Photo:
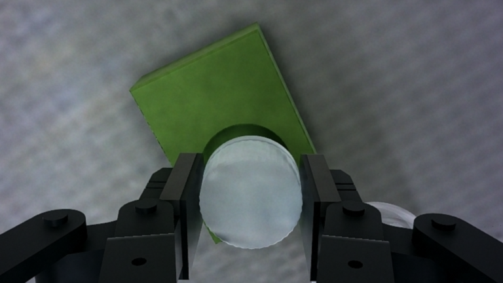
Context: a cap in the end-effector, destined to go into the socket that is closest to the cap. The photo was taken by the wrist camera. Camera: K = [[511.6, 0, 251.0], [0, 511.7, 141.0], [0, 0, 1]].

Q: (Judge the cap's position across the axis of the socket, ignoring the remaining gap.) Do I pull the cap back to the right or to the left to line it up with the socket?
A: left

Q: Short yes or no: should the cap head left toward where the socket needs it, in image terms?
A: Yes

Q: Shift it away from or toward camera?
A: Away
